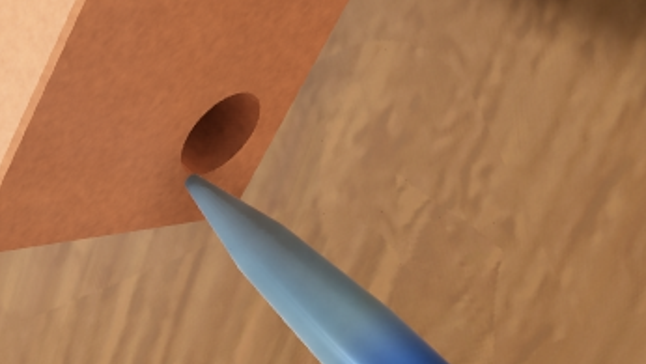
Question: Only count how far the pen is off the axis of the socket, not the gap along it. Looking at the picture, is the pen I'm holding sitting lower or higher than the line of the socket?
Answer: lower
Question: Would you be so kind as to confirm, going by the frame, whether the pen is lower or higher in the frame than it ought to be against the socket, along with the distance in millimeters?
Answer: Lower, 6.3 mm
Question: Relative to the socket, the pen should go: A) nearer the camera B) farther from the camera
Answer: B
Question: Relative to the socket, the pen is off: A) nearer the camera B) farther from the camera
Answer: A
